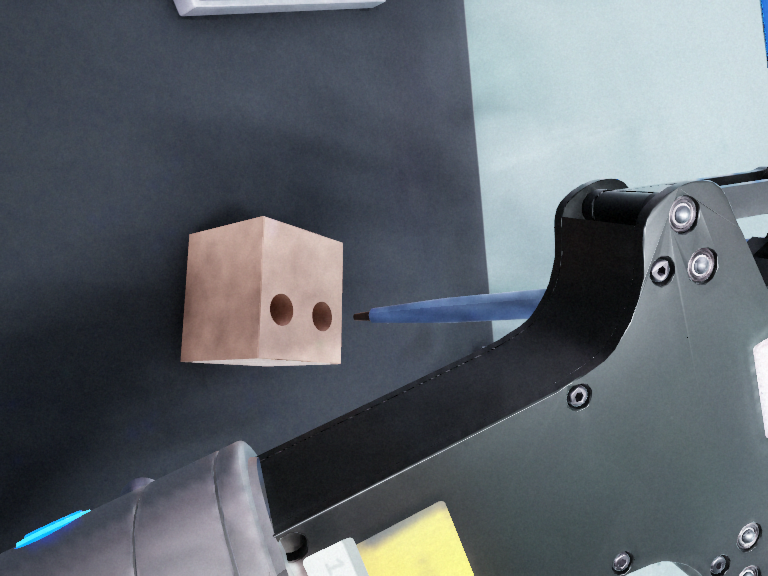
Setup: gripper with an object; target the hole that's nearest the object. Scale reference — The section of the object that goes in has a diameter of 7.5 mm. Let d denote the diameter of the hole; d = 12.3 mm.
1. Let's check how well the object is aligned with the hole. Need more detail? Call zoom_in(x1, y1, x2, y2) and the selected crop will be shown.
zoom_in(240, 270, 390, 420)
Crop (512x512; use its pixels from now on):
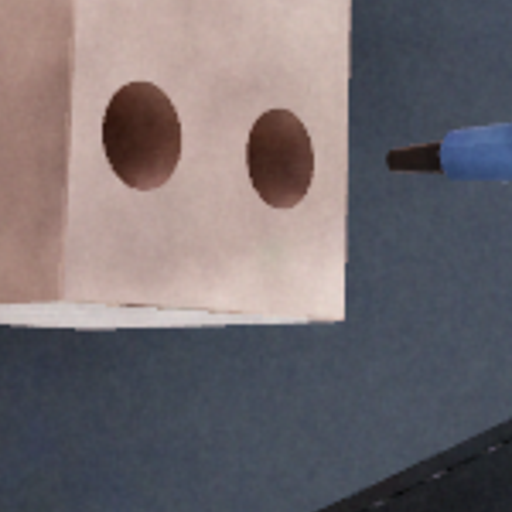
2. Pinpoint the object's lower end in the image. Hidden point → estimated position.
[393, 160]
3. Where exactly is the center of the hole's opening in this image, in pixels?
[280, 158]
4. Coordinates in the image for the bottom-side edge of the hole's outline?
[285, 209]
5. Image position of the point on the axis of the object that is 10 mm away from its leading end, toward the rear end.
[464, 155]
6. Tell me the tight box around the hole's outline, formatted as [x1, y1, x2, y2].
[246, 108, 314, 209]
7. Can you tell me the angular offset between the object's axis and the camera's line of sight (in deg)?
52°
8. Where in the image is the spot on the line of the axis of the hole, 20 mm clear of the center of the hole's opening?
[412, 146]
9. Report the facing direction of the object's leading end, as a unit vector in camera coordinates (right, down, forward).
[-0.81, 0.09, 0.58]
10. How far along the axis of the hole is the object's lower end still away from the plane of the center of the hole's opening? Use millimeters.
19 mm
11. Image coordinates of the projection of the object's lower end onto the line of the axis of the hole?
[405, 146]
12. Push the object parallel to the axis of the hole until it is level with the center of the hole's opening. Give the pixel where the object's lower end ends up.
[268, 172]
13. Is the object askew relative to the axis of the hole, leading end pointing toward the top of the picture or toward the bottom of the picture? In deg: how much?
up, 1°
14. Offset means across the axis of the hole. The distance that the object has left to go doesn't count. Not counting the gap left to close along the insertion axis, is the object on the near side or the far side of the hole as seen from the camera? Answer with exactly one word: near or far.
near
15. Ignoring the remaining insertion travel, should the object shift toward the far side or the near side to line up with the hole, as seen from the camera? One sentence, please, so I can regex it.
It should shift toward the far side.
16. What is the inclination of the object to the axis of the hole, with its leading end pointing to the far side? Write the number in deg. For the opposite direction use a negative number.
+1
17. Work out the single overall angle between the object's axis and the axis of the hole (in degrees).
1°
